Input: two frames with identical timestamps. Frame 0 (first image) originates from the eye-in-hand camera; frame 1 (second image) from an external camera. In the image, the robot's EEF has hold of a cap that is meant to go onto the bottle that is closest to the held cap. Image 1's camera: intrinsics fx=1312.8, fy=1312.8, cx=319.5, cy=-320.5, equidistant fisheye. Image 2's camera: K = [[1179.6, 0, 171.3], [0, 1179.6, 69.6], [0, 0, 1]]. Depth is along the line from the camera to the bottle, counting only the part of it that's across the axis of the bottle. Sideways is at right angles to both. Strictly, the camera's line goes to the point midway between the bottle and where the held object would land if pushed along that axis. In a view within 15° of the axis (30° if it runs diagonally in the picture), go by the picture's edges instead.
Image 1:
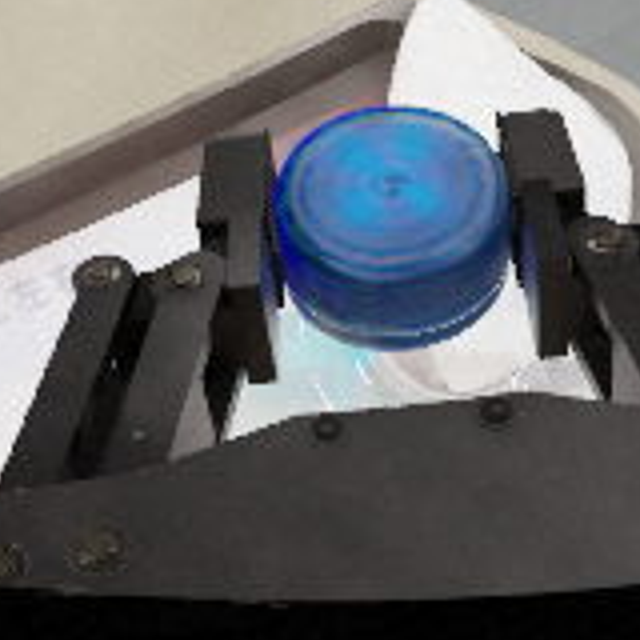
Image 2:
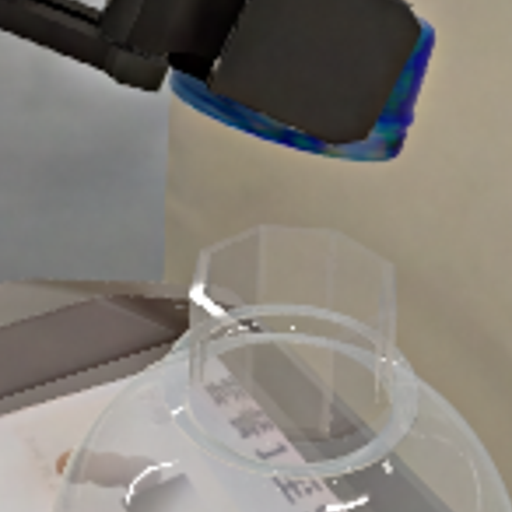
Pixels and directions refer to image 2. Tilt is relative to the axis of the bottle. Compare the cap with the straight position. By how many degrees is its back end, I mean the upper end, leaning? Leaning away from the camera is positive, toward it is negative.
+14°
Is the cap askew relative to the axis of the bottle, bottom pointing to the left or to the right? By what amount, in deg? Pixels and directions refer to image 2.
Left, 14°
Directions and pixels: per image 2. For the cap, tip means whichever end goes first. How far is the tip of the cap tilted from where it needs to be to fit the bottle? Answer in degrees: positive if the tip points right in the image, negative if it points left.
-14°
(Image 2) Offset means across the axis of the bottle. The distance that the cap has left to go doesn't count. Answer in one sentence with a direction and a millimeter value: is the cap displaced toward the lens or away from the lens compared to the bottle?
It is displaced 16.7 mm away from the lens.
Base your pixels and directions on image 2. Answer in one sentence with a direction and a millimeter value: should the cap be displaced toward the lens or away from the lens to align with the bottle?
It should be displaced 16.7 mm toward the lens.
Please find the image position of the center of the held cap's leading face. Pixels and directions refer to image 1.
(395, 260)
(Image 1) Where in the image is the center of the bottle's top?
(485, 284)
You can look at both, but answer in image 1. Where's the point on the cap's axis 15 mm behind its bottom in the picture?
(391, 194)
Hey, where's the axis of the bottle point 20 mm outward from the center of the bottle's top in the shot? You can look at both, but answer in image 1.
(523, 233)
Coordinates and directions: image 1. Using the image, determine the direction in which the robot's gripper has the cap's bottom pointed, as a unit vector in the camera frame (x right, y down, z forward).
[0.08, 0.88, 0.47]
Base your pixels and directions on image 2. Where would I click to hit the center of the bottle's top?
(294, 280)
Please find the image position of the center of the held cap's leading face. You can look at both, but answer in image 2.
(283, 117)
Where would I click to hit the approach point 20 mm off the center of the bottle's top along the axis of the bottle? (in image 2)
(301, 134)
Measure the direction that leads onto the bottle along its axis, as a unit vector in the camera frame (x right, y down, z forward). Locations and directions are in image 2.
[0.00, 0.91, 0.42]
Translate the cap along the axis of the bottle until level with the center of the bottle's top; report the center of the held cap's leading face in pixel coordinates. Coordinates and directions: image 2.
(279, 208)
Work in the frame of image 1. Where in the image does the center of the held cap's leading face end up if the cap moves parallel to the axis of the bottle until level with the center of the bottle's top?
(376, 294)
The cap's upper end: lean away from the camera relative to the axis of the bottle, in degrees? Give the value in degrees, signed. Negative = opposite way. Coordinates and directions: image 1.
5
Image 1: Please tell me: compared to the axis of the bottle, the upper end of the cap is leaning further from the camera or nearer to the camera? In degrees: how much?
Further, 5°
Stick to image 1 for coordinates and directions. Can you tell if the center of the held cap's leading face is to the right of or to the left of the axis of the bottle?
Left
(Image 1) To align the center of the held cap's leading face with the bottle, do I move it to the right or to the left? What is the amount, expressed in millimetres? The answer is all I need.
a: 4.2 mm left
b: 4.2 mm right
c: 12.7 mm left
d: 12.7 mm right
d
